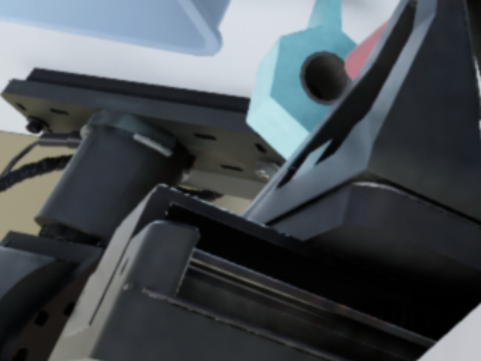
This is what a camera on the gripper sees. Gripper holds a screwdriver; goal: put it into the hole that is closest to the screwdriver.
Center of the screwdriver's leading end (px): (357, 69)
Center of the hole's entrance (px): (326, 77)
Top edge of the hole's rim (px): (327, 55)
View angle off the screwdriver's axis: 36°
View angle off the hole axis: 29°
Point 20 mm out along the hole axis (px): (348, 55)
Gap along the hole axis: 9.3 mm
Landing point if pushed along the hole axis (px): (346, 78)
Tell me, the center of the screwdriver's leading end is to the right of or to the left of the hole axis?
Right
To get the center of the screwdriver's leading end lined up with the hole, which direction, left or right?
Left
